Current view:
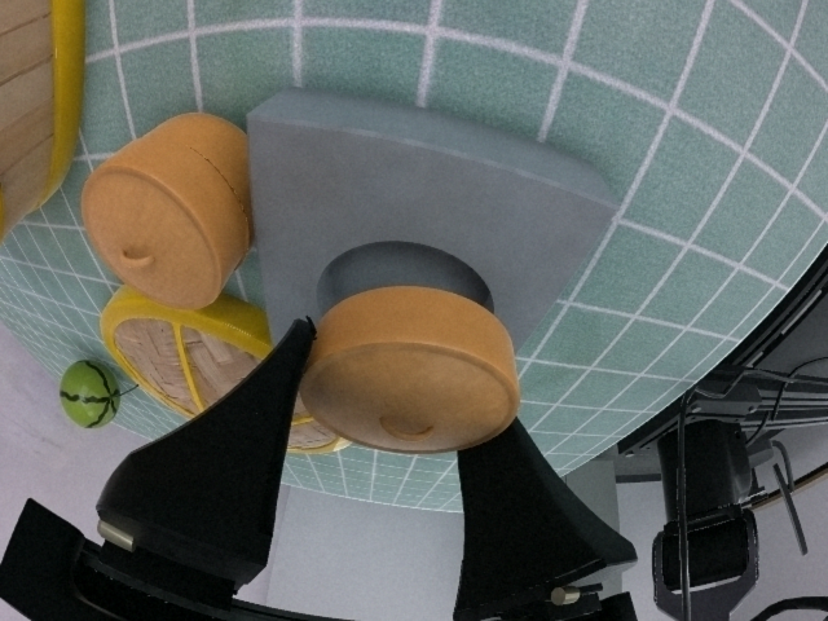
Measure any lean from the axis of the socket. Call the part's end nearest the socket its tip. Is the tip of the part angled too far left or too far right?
Too far left

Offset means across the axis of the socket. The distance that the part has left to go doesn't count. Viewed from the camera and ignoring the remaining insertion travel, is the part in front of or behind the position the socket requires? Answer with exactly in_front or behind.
in_front

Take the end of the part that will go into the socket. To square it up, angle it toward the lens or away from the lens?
Toward the lens

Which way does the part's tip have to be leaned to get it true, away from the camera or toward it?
Toward

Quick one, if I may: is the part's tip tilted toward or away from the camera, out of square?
Away

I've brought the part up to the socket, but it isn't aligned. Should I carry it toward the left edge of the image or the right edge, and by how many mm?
The left edge, 5.2 mm
